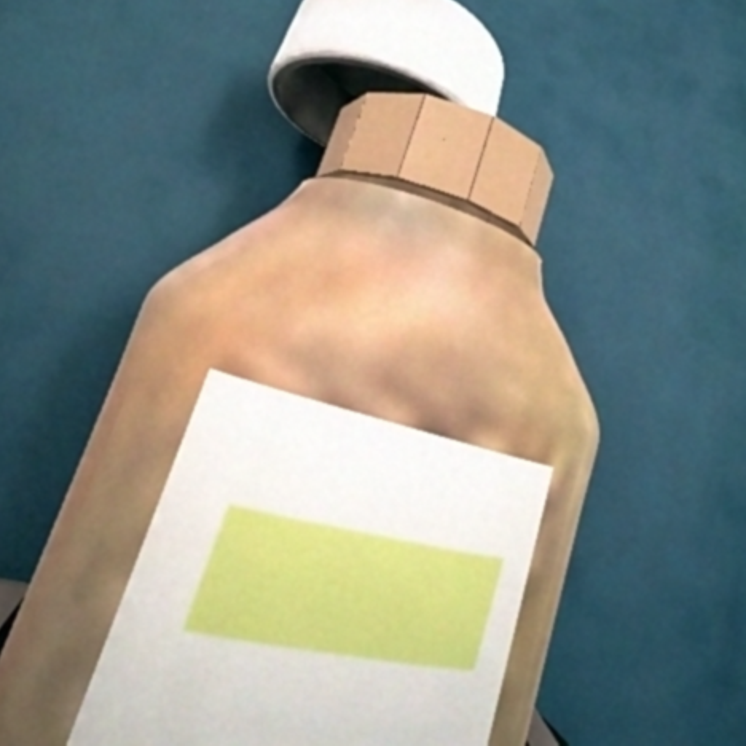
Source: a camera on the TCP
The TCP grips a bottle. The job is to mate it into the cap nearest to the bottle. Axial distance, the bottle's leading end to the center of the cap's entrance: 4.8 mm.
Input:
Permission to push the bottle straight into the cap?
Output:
Not yet. Tilt the bottle's back end 3 degrees to the near side, pivoting on its leading end. Shift the bottle 12.4 mm left and 8.8 mm to the far side. Then push it straight in.
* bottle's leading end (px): (442, 152)
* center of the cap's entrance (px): (376, 127)
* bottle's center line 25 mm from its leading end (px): (396, 297)
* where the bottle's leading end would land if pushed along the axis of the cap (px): (450, 127)
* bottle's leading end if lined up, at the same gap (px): (368, 150)
